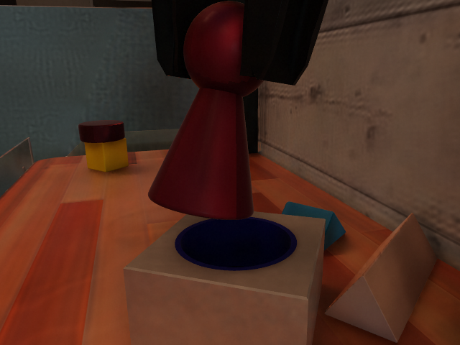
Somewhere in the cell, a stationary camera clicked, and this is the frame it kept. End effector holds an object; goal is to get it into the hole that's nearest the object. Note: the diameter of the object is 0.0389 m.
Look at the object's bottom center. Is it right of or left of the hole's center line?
left
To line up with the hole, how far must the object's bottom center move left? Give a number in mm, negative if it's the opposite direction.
-12.6
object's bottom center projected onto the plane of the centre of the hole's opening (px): (202, 240)
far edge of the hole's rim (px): (233, 218)
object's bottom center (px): (200, 205)
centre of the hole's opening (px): (235, 239)
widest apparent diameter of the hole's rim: 110 px
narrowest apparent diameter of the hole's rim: 49 px
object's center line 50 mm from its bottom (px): (226, 68)
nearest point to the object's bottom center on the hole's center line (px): (235, 204)
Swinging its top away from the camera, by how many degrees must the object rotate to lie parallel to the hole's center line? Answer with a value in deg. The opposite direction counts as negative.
-9
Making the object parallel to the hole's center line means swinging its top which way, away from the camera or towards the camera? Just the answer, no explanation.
towards
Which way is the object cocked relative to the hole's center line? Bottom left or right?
left
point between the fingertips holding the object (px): (228, 81)
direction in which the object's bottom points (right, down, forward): [-0.19, 0.98, 0.11]
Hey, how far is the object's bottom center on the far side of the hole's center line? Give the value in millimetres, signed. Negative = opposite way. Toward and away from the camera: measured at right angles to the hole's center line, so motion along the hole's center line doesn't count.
-0.1
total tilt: 15 degrees
